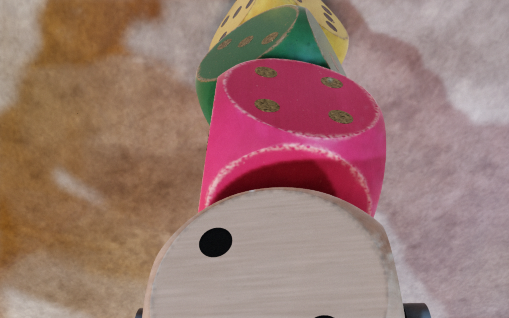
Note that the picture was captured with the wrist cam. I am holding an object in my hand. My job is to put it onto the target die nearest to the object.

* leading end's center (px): (279, 241)
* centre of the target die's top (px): (287, 214)
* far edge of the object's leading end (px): (282, 284)
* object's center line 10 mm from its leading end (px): (280, 275)
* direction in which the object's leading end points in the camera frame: [0.01, -0.75, 0.66]
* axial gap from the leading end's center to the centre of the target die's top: 10.4 mm
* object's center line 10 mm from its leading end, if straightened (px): (280, 270)
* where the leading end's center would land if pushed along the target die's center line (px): (278, 214)
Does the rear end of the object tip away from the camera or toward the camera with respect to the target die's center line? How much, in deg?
13° away
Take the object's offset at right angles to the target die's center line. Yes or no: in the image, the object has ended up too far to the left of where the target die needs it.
Yes
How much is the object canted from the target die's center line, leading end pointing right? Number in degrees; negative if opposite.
0
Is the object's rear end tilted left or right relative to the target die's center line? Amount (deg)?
0°
